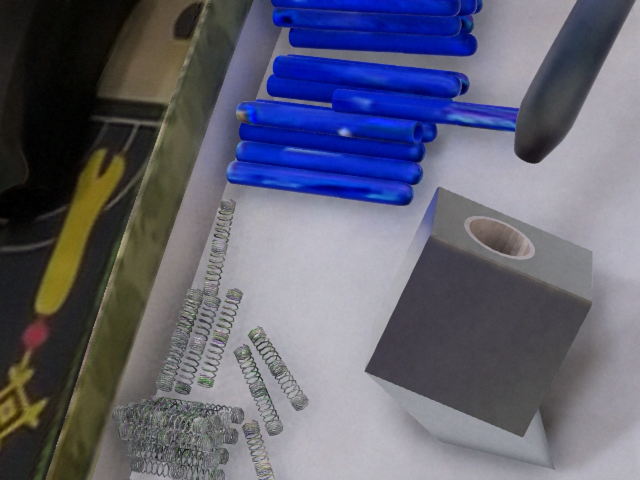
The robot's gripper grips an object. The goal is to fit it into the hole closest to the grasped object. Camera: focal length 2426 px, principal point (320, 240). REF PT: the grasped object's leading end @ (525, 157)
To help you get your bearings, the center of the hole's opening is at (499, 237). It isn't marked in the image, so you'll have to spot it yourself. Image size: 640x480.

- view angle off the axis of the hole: 67°
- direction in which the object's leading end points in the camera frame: [-0.38, 0.81, 0.45]
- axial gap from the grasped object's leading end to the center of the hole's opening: 22.5 mm
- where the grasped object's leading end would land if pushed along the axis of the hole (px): (485, 239)
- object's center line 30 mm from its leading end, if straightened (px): (581, 45)
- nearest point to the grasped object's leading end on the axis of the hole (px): (539, 156)
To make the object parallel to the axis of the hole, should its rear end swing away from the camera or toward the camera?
away
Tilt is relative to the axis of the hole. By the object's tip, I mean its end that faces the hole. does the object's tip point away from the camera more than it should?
yes
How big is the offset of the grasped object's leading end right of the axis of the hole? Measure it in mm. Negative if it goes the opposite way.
-2.8
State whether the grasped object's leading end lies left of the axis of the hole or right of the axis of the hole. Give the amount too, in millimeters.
left, 2.8 mm
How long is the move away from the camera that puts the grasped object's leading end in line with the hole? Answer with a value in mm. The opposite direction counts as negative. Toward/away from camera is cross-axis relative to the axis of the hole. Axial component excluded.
4.6
